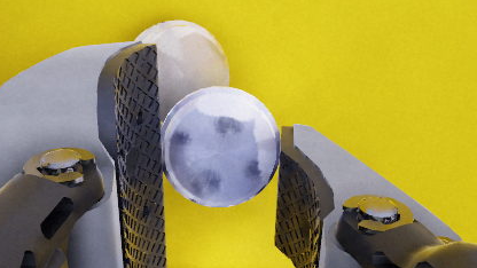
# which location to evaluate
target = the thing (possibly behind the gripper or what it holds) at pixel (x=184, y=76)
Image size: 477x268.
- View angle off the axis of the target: 21.0°
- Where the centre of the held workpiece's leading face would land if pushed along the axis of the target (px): (196, 138)
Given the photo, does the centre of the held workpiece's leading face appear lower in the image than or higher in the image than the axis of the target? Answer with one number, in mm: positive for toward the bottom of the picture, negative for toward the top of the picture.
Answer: 13.3
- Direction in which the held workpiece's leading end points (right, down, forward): [-0.02, -0.23, 0.97]
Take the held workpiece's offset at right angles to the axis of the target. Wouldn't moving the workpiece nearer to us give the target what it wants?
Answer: Yes
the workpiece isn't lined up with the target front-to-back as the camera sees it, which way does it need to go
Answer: forward, toward the camera
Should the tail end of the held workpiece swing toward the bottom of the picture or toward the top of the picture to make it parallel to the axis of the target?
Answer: Up
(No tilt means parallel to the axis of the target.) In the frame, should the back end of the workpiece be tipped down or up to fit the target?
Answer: up
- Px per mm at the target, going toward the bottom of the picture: 4.4
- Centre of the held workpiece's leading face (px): (219, 145)
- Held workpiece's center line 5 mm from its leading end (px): (220, 151)
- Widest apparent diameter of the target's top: 102 px
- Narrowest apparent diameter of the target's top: 94 px
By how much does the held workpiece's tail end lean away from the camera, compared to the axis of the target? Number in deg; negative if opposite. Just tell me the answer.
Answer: -20.2
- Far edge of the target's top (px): (229, 87)
